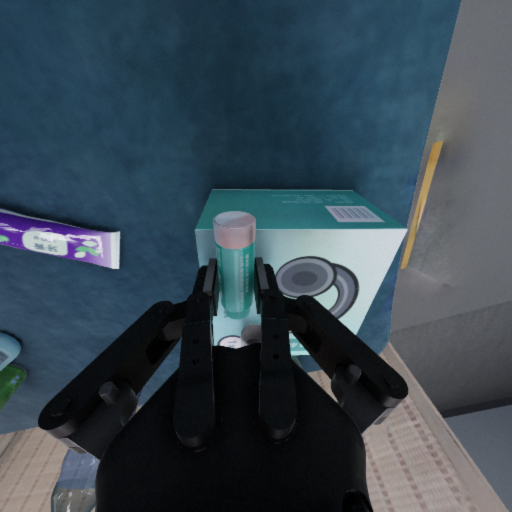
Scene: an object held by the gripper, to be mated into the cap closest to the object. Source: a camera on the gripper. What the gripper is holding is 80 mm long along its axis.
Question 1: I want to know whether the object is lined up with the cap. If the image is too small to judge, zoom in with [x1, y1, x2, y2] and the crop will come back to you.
[160, 200, 350, 390]
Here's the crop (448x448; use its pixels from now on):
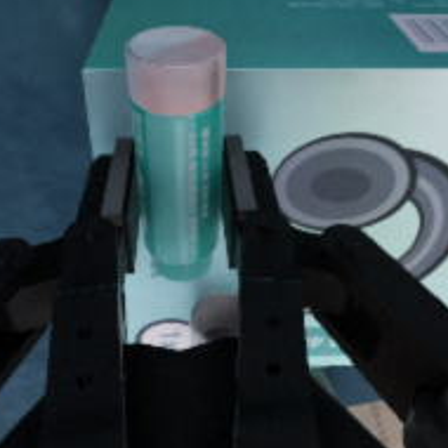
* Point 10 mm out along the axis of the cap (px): [223, 300]
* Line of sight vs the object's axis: 42°
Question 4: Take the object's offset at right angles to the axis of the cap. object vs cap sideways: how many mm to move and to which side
15 mm, right
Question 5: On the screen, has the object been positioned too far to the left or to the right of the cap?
It has been positioned too far to the left.
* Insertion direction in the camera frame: [-0.03, 0.84, 0.54]
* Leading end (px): [182, 257]
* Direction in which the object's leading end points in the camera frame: [-0.03, 0.83, 0.56]
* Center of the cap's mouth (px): [222, 317]
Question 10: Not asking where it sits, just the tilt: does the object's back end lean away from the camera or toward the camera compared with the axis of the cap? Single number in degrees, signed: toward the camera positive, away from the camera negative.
+1
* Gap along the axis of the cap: 36 mm
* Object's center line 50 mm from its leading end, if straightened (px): [180, 137]
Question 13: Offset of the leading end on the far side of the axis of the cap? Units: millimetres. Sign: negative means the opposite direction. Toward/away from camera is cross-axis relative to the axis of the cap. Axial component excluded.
-3
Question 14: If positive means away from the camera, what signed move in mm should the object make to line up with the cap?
+3 mm
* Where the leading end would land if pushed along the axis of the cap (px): [184, 323]
